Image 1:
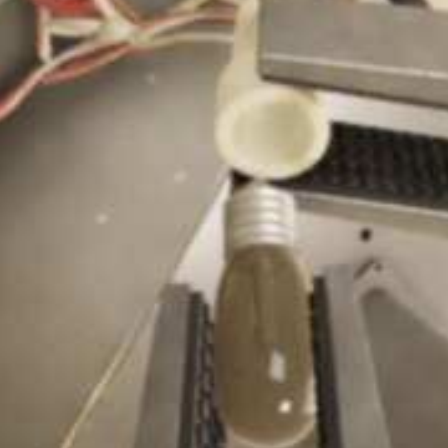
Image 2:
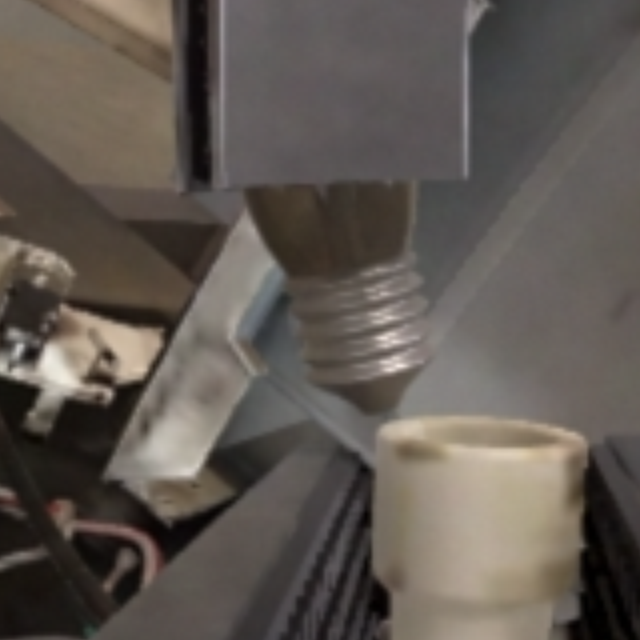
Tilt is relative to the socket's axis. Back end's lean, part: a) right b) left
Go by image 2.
b
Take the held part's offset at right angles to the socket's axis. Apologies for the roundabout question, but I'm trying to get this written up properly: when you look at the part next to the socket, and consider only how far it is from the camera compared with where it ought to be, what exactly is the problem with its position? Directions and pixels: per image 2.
It's too far from the camera
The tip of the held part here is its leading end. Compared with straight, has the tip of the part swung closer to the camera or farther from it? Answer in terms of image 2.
farther
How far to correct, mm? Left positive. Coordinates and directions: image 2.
-10 mm
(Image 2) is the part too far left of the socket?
yes
